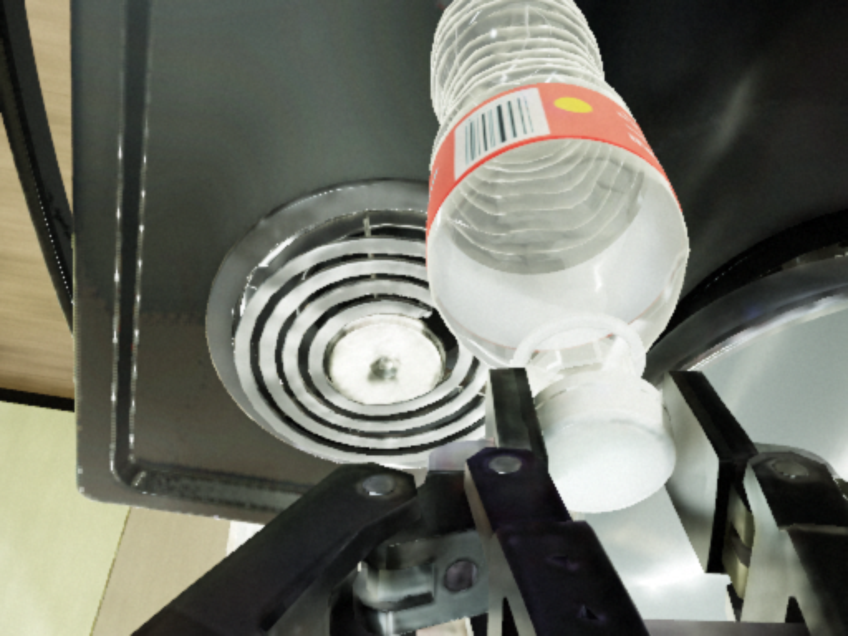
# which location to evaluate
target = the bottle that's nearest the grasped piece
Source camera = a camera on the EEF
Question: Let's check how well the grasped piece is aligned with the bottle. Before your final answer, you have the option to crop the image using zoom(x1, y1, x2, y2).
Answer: zoom(480, 290, 710, 520)
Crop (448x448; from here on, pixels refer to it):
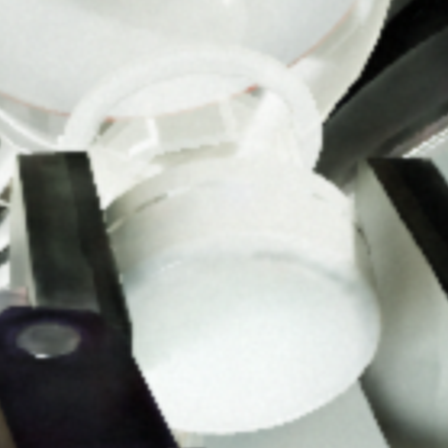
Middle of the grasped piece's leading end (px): [219, 258]
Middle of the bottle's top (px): [203, 210]
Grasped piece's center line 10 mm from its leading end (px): [234, 335]
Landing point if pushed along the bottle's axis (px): [198, 173]
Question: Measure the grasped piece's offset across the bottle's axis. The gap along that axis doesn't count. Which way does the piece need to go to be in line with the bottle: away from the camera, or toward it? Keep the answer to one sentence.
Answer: It needs to go away from the camera.
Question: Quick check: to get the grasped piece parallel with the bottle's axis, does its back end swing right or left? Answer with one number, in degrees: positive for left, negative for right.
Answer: -1.5
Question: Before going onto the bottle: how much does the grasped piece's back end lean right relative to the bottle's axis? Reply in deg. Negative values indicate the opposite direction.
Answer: -1.5
